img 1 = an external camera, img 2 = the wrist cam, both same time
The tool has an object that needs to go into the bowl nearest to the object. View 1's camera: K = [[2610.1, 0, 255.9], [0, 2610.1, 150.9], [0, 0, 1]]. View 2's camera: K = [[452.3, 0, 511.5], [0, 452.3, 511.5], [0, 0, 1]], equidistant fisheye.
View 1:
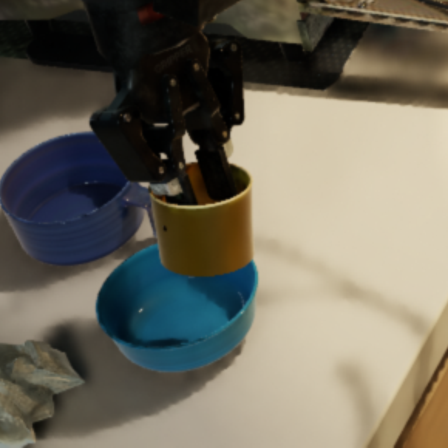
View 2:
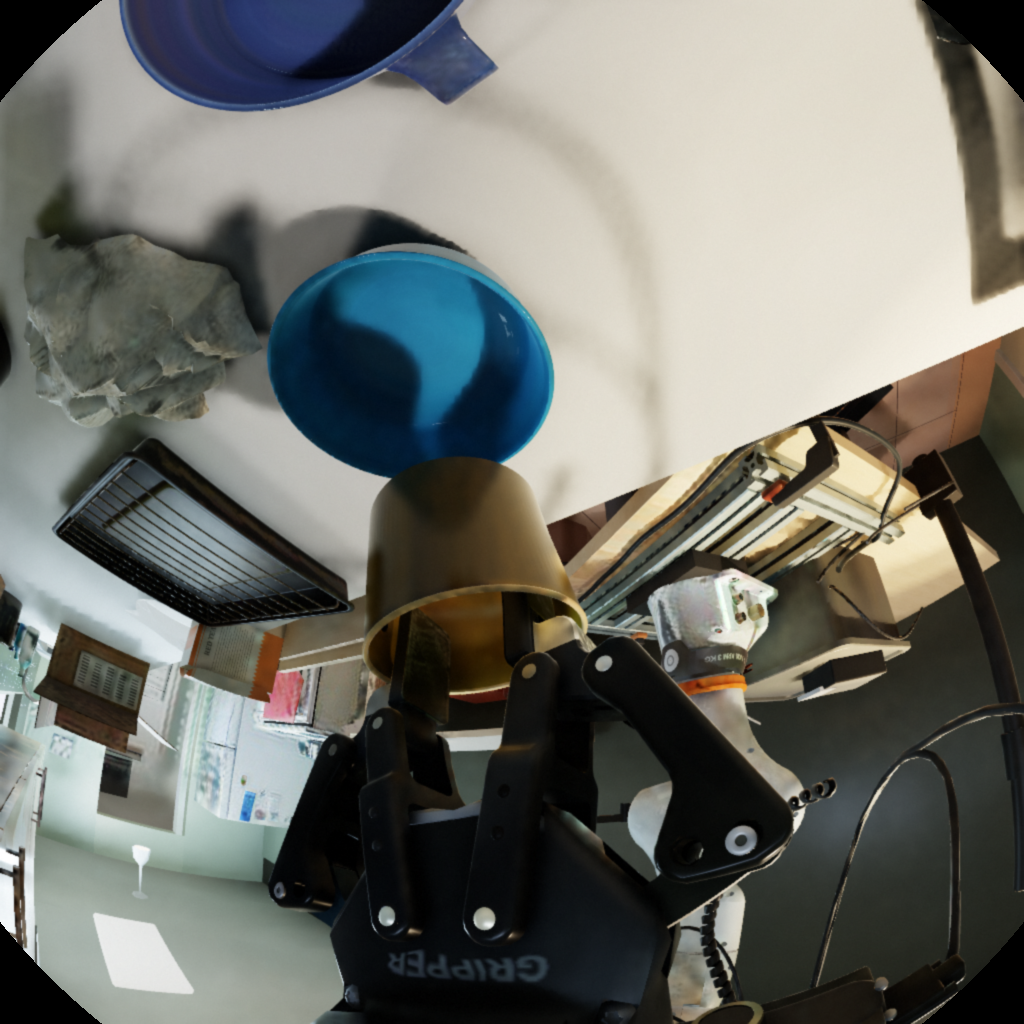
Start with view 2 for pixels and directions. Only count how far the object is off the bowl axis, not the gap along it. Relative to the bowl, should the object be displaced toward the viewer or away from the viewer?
Toward the viewer
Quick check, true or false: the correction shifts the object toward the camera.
True
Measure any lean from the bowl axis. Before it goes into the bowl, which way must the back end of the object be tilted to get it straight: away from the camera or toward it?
The back end must be tilted 11° away from the camera.
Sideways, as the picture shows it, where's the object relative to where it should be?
Too far right
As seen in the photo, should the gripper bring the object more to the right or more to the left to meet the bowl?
It should bring it more to the left.
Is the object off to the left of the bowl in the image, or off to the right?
It's off to the right.
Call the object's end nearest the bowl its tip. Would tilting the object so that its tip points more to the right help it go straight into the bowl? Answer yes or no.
yes
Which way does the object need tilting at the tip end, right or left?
Right
